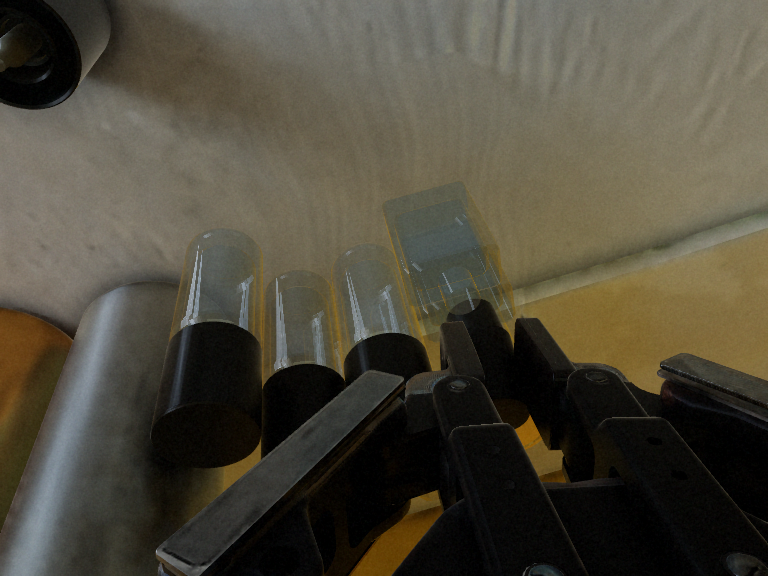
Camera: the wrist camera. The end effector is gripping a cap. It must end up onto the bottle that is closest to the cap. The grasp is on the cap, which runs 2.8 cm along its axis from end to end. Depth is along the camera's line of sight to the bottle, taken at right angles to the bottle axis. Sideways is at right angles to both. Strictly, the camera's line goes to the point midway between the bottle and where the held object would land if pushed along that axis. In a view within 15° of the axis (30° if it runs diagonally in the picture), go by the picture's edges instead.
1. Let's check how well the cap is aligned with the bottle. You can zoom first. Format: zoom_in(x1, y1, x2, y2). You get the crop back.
zoom_in(380, 210, 590, 420)
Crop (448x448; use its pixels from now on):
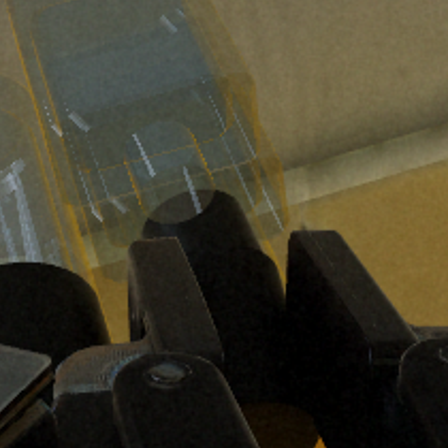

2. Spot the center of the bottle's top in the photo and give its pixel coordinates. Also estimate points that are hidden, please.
(177, 194)

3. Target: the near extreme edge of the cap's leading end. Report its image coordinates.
(199, 247)

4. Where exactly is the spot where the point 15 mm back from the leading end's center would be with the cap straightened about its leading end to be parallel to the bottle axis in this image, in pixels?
(246, 361)

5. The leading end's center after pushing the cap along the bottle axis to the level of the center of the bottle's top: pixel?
(183, 206)

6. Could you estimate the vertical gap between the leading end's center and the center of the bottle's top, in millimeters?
18.5 mm

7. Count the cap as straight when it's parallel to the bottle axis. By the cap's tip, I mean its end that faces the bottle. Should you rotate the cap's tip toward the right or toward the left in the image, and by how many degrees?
Toward the left, 8°

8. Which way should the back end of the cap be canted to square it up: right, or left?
It should be canted right.

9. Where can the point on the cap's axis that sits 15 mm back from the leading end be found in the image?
(233, 367)

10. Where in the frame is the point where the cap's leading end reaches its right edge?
(278, 269)

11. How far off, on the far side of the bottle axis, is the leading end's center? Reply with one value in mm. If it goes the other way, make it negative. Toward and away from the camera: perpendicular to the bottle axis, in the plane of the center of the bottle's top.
3.0

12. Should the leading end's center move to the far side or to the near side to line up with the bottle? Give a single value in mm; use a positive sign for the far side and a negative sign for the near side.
-3.0

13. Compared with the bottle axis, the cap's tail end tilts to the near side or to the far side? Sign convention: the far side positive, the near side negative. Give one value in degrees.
2

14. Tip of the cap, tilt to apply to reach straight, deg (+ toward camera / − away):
-2°

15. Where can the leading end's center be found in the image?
(216, 286)

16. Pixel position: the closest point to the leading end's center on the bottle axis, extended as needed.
(209, 274)
